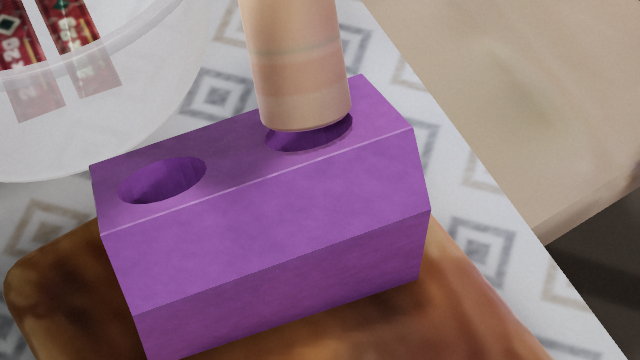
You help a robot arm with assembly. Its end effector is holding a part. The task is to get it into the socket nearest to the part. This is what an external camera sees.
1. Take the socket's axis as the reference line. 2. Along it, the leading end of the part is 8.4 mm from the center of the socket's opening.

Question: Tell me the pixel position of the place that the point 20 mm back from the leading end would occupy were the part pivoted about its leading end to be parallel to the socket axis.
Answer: (295, 73)
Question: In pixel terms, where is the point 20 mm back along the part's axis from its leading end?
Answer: (298, 70)
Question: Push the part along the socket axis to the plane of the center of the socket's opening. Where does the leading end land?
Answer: (312, 136)
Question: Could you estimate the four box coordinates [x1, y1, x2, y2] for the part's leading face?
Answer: [264, 104, 349, 133]
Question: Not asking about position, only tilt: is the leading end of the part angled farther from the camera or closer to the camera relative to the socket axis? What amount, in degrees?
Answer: 7° closer
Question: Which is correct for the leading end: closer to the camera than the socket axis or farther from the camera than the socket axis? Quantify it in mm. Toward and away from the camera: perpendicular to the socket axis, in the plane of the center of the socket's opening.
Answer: 8.0 mm closer
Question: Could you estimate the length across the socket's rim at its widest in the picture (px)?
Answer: 91
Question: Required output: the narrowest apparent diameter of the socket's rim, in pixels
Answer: 37
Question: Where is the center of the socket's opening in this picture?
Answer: (308, 129)
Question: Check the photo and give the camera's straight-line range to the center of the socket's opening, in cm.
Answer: 43.2 cm
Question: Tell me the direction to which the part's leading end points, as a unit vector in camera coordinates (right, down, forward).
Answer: [0.16, 0.92, 0.35]
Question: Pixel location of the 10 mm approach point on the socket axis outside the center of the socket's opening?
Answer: (302, 107)
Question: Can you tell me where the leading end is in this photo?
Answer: (307, 118)
